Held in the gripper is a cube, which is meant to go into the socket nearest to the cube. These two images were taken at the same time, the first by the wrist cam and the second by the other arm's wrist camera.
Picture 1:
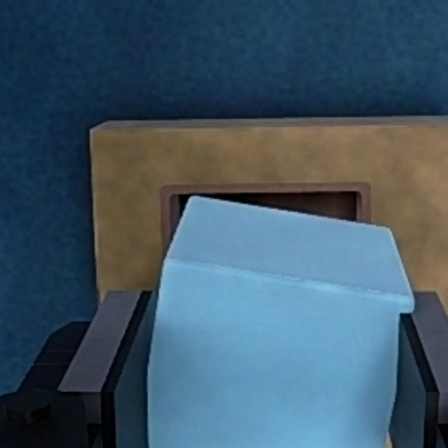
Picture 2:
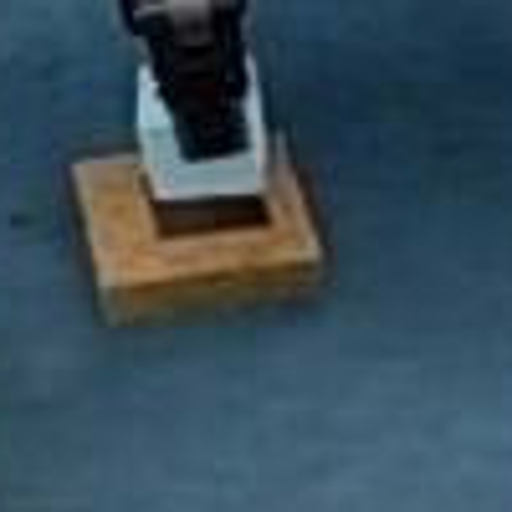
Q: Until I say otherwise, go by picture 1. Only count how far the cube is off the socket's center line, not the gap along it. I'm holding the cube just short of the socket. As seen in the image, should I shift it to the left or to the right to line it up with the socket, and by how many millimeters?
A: To the left, 2 mm
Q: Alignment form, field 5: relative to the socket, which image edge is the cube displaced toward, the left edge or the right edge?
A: Right edge
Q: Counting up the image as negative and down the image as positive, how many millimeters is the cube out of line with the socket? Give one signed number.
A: -2 mm
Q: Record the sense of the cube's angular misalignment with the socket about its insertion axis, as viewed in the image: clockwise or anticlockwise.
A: clockwise
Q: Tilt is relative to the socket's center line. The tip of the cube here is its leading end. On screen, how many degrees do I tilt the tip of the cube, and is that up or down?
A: 5°, down
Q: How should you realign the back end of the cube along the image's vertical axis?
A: Tilt it up
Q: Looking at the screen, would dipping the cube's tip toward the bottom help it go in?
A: Yes
